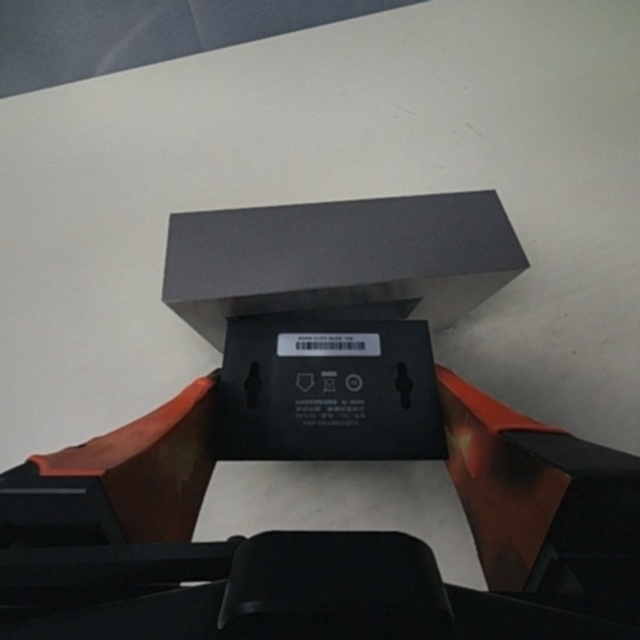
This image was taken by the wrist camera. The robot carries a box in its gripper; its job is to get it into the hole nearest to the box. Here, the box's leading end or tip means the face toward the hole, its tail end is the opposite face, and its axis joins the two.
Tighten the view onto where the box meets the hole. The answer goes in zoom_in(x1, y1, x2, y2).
zoom_in(150, 200, 500, 550)
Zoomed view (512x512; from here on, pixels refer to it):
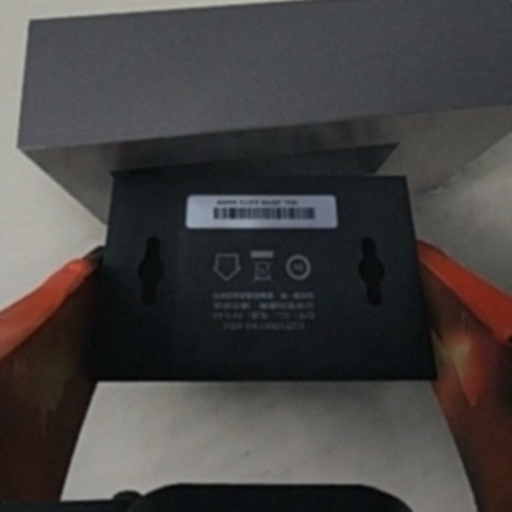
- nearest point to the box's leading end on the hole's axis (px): (258, 187)
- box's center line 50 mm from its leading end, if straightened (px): (283, 368)
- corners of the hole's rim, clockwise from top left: (108, 171), (400, 142), (375, 173), (129, 199)
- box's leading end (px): (259, 189)
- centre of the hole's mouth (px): (256, 172)
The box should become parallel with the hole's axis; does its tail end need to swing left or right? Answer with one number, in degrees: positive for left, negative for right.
-7
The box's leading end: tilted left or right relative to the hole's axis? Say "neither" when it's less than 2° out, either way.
right
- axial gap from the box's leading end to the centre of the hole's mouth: 5.0 mm
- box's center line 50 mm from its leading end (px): (261, 369)
